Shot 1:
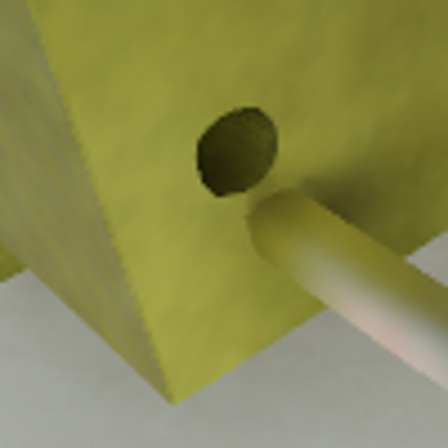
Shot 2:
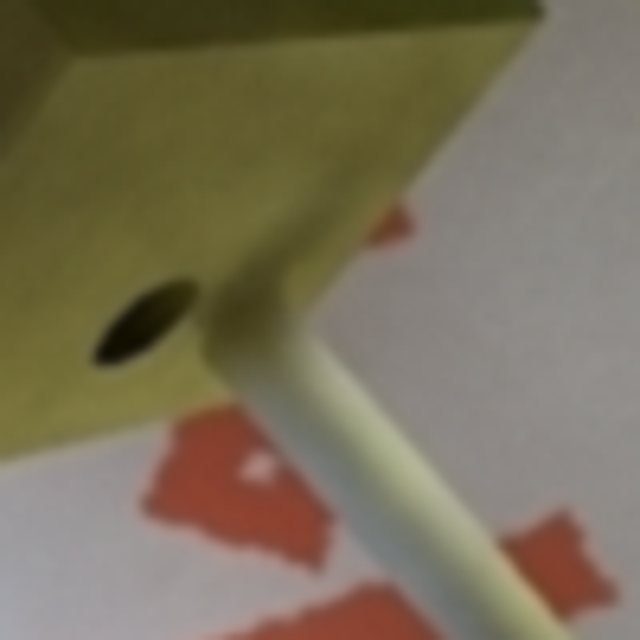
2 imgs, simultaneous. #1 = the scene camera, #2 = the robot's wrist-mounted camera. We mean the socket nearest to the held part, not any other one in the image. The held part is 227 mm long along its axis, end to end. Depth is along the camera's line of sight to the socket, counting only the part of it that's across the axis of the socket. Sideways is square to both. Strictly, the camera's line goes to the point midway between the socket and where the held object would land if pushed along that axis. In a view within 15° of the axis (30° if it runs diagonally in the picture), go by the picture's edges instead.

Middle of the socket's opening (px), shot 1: (237, 152)
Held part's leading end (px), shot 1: (272, 219)
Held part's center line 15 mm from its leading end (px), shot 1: (382, 295)
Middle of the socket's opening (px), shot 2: (145, 323)
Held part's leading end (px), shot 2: (233, 317)
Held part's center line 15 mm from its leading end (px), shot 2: (392, 504)
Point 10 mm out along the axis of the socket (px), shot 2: (252, 451)
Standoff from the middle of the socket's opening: 1.4 mm
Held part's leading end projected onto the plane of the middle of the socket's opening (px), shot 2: (219, 301)
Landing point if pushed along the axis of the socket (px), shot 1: (263, 213)
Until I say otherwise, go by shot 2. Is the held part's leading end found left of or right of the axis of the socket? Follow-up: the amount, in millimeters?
Right, 4.1 mm
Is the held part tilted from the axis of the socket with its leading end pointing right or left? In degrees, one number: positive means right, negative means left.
0
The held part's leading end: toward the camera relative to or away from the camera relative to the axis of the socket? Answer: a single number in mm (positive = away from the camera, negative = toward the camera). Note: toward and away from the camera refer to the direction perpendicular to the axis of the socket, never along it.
5.0
